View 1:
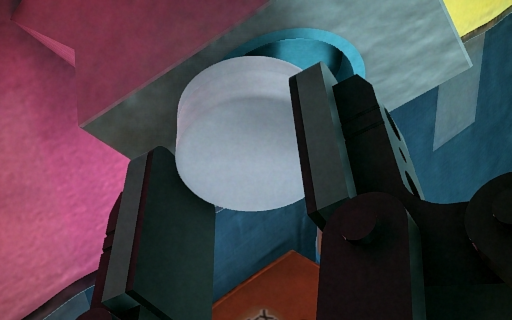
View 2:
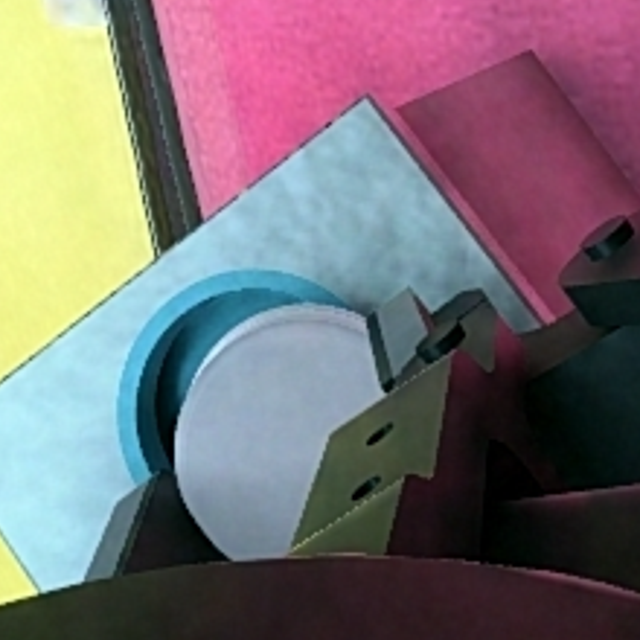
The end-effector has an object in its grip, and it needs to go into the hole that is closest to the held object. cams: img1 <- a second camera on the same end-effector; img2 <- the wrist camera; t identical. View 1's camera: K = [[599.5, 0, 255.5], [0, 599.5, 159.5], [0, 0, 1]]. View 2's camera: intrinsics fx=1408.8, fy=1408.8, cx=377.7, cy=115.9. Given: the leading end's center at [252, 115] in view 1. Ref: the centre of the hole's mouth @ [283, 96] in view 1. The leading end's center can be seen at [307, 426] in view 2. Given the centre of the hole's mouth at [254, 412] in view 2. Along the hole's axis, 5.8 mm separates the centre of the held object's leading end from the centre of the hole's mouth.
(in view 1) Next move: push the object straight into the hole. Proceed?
Not yet. Tilt the object's rear end 8° right and 8° farther from the camera, pivoting on its leading end. Shift the object 7.9 mm right and 3.5 mm farther from the camera. Then slide it straight in.

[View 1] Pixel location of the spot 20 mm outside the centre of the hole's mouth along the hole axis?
[305, 163]

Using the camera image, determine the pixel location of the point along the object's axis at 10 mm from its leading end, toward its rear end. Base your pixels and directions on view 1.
[253, 147]

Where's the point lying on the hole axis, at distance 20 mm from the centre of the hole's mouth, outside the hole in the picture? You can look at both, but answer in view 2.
[216, 432]

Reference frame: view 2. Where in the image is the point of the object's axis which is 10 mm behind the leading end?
[306, 443]

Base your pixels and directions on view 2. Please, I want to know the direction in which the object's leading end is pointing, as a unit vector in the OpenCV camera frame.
[-0.03, 0.00, 1.00]

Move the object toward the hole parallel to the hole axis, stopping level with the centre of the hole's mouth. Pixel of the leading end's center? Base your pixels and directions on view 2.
[315, 420]

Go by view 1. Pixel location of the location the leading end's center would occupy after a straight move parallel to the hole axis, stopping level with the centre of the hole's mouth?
[246, 96]
